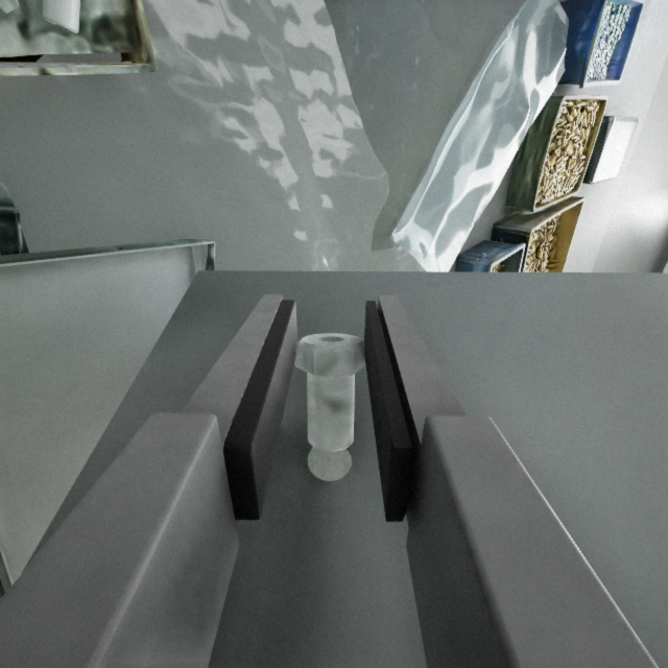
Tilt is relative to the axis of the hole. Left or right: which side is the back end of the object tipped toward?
Right
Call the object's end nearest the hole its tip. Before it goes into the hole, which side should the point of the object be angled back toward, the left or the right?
It should be angled back toward the right.
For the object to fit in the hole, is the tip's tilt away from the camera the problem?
No
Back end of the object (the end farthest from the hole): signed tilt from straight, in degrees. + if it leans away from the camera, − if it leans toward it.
29°
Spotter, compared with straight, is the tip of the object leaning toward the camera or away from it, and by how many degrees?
Toward the camera, 29°
